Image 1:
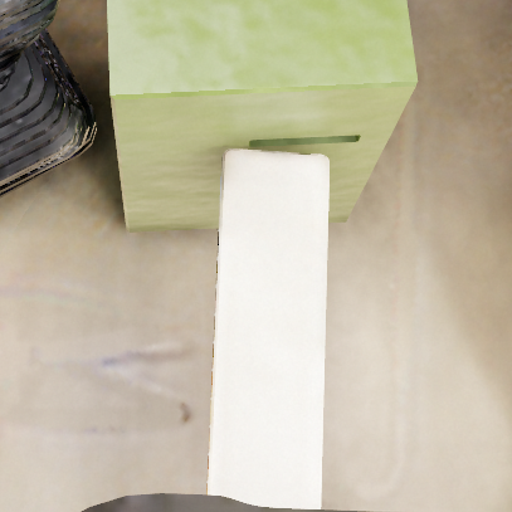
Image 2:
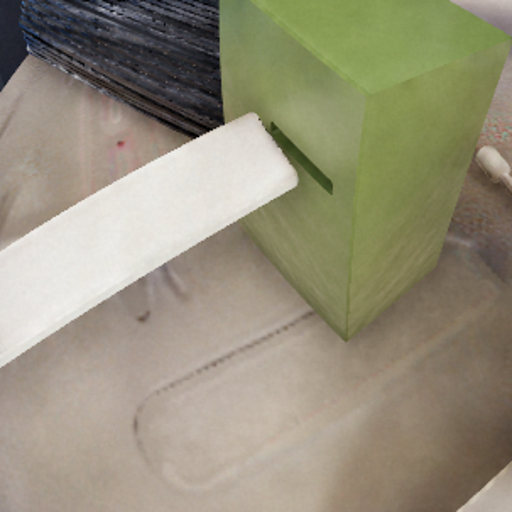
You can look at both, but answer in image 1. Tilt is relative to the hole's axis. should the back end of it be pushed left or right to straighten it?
right

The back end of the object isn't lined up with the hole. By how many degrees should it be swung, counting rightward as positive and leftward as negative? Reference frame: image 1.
+7°

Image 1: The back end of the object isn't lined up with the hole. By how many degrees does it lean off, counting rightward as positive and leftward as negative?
-7°

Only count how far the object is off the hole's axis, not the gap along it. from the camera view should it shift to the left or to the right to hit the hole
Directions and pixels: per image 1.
to the right

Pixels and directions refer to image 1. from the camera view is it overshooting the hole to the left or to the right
to the left

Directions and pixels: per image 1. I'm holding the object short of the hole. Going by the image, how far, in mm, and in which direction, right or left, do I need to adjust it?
4.9 mm, right

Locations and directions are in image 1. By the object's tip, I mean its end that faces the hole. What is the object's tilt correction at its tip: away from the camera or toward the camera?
The tip needs 8° away from the camera.
